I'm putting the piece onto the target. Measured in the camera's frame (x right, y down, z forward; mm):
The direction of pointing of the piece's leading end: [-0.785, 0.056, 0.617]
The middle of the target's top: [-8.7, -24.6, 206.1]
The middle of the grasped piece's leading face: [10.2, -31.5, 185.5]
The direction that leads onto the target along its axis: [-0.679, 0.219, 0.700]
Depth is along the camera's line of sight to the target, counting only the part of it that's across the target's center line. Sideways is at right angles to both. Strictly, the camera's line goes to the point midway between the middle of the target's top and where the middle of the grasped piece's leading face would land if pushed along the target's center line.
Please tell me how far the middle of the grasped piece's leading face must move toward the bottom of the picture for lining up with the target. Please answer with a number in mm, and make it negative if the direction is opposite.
+1

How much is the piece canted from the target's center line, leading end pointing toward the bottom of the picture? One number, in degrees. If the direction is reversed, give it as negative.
-12

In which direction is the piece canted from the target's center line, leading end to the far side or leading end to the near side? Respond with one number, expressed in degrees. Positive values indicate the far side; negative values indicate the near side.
-3
